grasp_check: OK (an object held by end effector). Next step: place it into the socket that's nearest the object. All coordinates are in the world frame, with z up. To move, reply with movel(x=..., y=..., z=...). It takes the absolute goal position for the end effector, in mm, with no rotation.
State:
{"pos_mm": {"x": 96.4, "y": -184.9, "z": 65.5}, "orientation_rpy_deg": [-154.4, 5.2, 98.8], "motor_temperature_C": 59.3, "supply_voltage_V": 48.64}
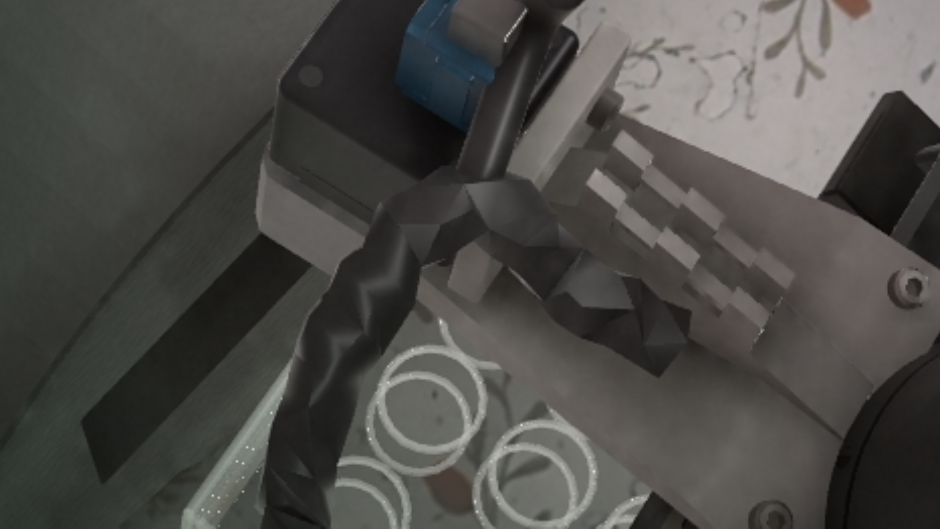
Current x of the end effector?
96.4
